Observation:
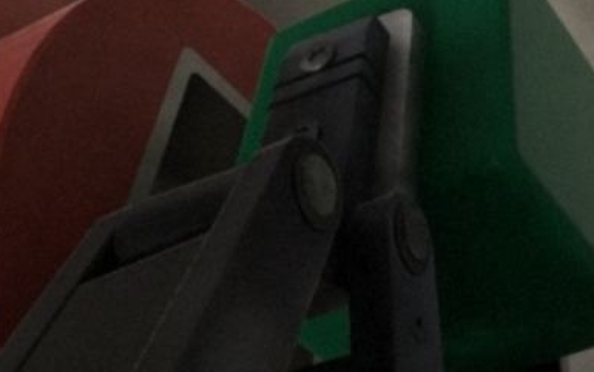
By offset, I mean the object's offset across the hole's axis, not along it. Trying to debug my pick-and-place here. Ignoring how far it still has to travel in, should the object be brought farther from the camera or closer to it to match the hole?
Farther
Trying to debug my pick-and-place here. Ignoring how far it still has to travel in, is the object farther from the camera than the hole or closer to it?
Closer
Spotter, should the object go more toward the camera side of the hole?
No
